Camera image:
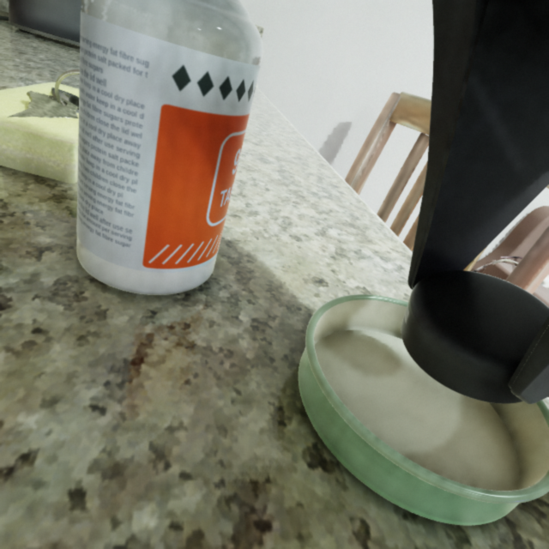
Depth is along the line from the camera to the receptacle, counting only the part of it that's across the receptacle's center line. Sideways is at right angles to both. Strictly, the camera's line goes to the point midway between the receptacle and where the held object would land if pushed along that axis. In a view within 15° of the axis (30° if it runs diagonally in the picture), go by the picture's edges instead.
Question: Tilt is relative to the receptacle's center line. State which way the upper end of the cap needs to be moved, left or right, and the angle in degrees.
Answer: Right, 6 degrees
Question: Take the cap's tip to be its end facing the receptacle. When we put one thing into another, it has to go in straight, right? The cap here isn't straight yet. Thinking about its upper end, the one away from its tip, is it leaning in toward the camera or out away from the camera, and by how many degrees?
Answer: In toward the camera, 13 degrees.
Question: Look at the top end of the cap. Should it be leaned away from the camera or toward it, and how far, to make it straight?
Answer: Away from the camera, 13 degrees
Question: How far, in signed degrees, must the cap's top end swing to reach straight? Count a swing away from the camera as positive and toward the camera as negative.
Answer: +13°
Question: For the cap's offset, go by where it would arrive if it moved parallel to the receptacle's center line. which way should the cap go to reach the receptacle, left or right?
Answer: left
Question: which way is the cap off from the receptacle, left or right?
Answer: right
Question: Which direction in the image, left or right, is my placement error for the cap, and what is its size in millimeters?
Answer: Right, 5.4 mm
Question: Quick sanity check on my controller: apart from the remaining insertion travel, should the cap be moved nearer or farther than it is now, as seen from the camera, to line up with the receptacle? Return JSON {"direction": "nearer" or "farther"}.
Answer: {"direction": "nearer"}
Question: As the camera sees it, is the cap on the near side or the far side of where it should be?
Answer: the far side
